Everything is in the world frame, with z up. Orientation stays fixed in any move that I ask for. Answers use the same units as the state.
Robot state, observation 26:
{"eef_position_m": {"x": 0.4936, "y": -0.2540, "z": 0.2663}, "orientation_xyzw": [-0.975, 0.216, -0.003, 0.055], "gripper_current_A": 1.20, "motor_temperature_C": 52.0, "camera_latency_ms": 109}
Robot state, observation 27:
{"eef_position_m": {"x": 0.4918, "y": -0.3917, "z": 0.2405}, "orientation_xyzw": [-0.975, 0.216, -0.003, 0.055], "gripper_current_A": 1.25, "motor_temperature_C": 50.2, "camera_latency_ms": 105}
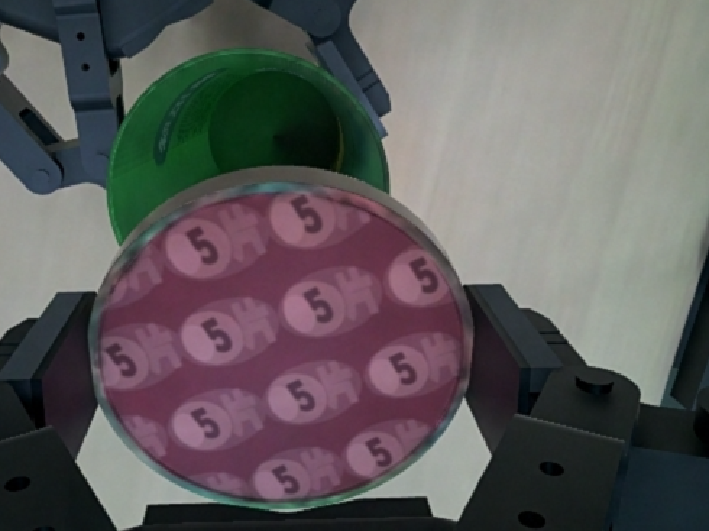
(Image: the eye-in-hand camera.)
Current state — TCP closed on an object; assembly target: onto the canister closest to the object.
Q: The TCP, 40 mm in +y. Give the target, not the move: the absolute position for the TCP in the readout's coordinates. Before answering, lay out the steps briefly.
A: Now at {"x": 0.4918, "y": -0.3917, "z": 0.2405}
Move by {"x": 0.0000, "y": 0.0400, "z": 0.0000}
x: 0.4918 + 0.0000 = 0.4918
y: -0.3917 + 0.0400 = -0.3517
z: 0.2405 + 0.0000 = 0.2405
So: {"x": 0.4918, "y": -0.3517, "z": 0.2405}

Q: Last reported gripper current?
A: 1.25 A
